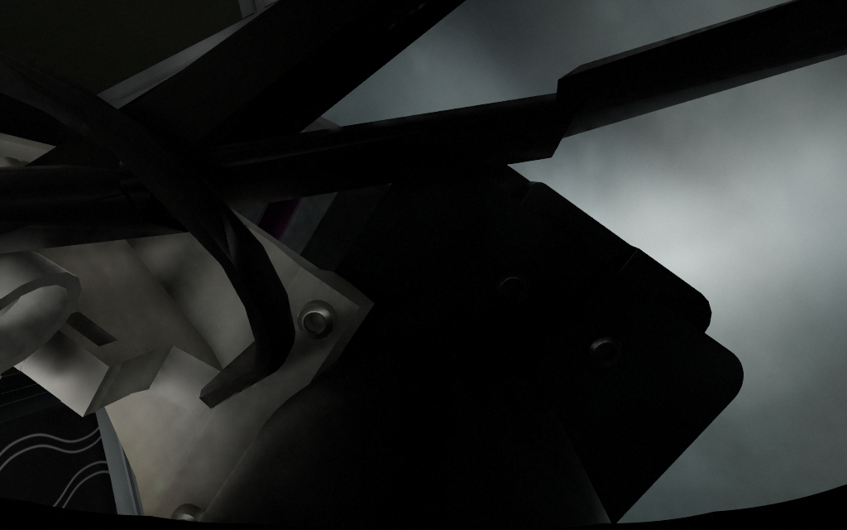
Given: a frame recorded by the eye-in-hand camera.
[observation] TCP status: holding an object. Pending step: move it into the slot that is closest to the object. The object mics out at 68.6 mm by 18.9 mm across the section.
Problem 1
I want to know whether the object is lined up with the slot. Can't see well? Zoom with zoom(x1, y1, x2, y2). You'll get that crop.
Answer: zoom(70, 0, 450, 380)
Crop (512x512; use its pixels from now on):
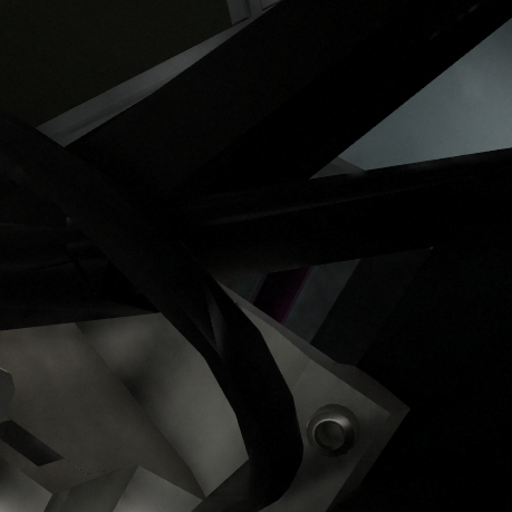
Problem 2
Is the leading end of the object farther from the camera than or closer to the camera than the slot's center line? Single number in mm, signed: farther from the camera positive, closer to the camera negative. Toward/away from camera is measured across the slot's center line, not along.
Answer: -21.1
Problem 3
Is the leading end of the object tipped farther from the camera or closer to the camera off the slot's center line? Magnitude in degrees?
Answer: Closer, 4 deg
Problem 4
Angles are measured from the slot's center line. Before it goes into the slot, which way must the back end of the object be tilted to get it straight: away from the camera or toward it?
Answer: The back end must be tilted 4° toward the camera.
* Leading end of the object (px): (336, 315)
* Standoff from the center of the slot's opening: 31.1 mm
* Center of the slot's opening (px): (265, 318)
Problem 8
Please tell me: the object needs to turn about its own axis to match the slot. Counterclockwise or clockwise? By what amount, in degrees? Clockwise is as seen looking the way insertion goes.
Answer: Counterclockwise, 1 deg
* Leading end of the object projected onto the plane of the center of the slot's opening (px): (264, 262)
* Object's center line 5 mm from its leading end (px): (348, 324)
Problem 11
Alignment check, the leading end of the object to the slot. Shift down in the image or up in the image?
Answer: Down
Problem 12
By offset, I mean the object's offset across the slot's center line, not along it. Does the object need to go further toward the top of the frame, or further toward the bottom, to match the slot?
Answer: Further toward the bottom
